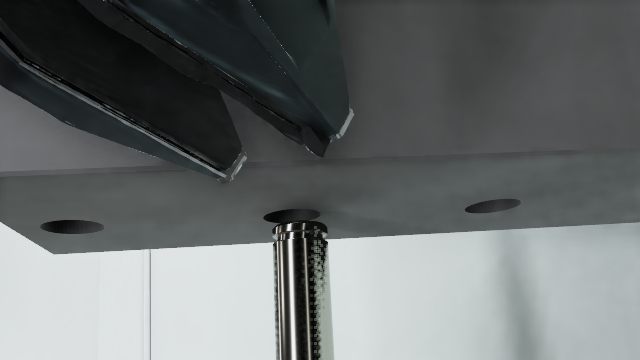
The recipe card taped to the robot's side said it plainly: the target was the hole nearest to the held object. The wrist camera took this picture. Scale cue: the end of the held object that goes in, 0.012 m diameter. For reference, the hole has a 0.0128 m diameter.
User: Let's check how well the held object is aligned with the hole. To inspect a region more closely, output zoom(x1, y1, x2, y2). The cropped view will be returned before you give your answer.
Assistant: zoom(200, 100, 460, 360)
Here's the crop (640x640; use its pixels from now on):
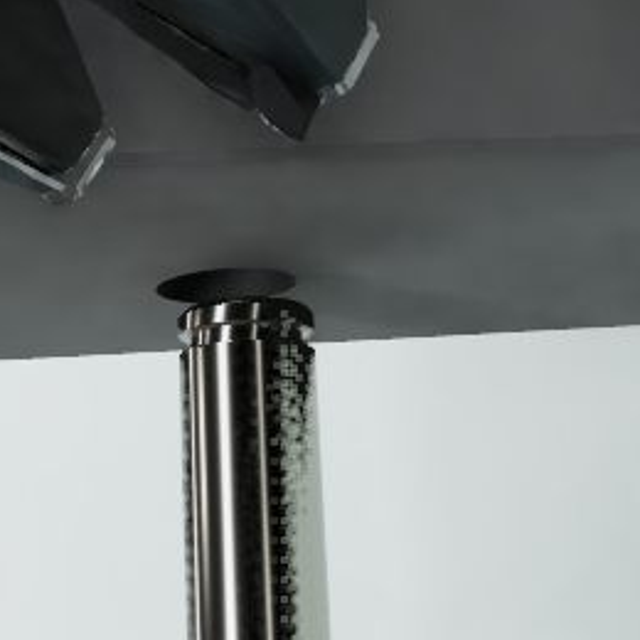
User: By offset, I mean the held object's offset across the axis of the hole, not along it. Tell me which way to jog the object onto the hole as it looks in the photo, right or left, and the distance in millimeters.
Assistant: Left, 2 millimeters
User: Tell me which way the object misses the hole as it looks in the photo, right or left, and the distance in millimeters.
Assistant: Right, 2 millimeters
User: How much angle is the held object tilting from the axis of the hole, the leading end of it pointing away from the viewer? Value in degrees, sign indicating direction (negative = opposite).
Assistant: 0.4
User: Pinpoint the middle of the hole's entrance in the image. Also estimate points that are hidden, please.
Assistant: [226, 286]
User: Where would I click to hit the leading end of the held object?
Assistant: [245, 311]
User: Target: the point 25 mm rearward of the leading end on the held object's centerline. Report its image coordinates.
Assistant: [257, 603]
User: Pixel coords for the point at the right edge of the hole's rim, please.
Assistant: [297, 281]
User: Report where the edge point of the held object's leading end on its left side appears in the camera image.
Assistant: [177, 314]
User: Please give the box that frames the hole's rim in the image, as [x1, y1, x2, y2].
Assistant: [155, 268, 297, 303]
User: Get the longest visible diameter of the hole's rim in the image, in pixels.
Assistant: 142 px
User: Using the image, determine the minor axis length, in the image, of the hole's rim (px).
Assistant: 34 px
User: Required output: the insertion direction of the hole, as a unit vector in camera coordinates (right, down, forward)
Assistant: [-0.08, -0.95, 0.29]
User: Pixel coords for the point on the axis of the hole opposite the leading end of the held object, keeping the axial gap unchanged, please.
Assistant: [228, 316]
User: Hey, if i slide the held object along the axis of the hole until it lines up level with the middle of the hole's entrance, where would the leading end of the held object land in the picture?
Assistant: [243, 280]
